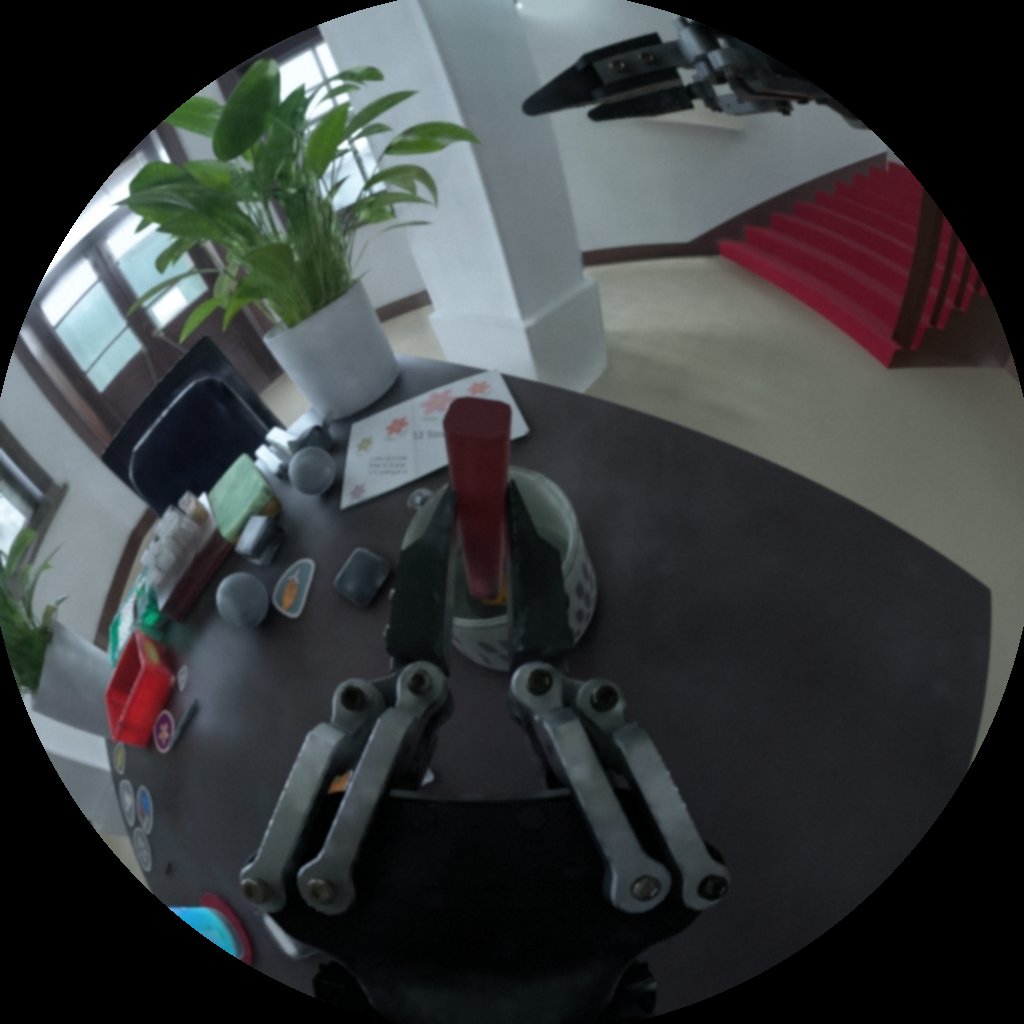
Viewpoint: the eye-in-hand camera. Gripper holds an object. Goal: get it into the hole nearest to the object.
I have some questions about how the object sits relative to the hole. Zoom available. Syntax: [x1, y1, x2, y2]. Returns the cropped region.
[410, 500, 570, 660]
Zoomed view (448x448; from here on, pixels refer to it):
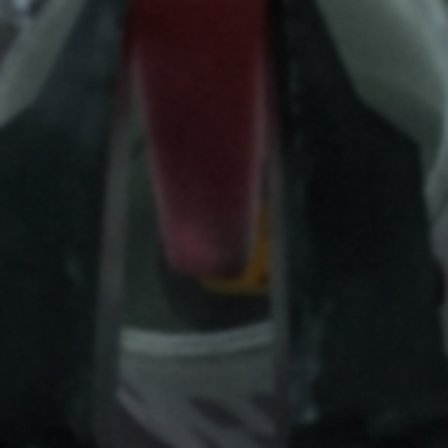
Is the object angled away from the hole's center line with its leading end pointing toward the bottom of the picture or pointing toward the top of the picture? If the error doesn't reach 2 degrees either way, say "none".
Up
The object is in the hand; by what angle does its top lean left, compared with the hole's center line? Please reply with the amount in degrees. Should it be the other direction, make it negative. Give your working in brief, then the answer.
Leading end at [211, 242]
50 mm back along its center line: [205, 126]
If it were straight, that would be at [115, 111]
The difference has a component of 87.4 px right
At about 6.33 px/mm, that's 87.4 / 6.33 = 13.8 mm
Its top leans asin(13.8 / 50) = 16° that way, so its leading end points left
Answer: -16
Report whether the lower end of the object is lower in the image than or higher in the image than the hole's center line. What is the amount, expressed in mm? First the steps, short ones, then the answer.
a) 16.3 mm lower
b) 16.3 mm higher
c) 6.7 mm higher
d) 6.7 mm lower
Leading end at [211, 242], hole at [254, 246]
Gap along the axis ≈ 18.4 mm
Pushed straight in, it lands at [238, 277]
Its miss has a component of 29.5 px toward the bottom of the picture
Scale that way ≈ 4.4 px/mm
Offset = 29.5 / 4.4 = 6.7 mm
Answer: d
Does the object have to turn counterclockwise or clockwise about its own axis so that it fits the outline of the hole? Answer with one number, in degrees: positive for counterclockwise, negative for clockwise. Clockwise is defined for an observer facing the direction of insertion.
7
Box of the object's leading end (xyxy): [167, 205, 256, 281]
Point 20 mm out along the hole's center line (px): [227, 206]
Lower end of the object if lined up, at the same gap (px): [229, 209]
